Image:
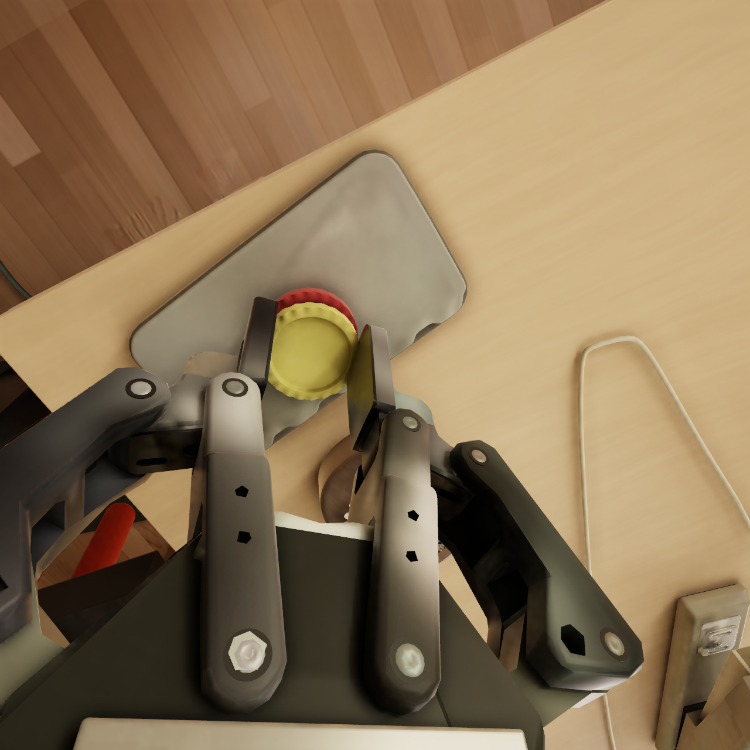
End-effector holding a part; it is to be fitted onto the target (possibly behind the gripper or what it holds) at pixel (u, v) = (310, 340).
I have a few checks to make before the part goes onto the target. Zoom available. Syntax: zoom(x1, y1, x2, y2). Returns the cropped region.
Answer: zoom(240, 270, 420, 450)
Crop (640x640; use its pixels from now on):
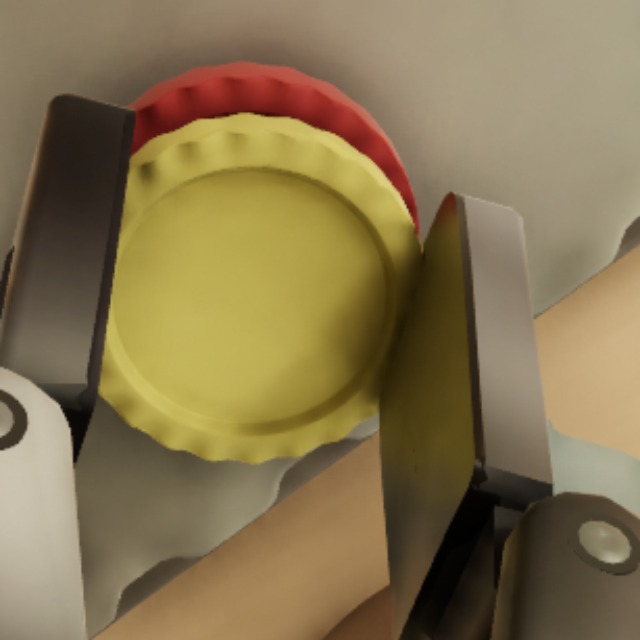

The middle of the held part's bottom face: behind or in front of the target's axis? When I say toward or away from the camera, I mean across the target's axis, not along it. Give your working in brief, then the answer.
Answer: Leading end at (248, 280), target at (248, 249)
Gap along the axis ≈ 1.7 mm
Pushed straight on, it lands at (247, 274)
Its miss has a component of 25.0 px away from the viewer
Scale that way ≈ 10.24 px/mm
Offset = 25.0 / 10.24 = 2.4 mm
So: behind

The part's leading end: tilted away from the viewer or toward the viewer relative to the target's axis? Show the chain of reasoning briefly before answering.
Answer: Leading end at (248, 280)
10 mm back along its center line: (254, 324)
If it were straight, that would be at (252, 321)
The difference has a component of 2.9 px away from the viewer
At about 10.73 px/mm, that's 2.9 / 10.73 = 0.3 mm
Its back end leans asin(0.3 / 10) = 2° that way, so its leading end points toward the viewer
So: toward

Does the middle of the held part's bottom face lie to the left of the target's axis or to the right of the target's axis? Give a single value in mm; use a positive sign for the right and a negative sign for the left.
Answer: -0.3

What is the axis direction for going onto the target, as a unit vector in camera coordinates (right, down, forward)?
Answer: [-0.15, -0.40, 0.90]

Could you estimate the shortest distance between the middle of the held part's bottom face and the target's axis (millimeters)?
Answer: 2.5 mm
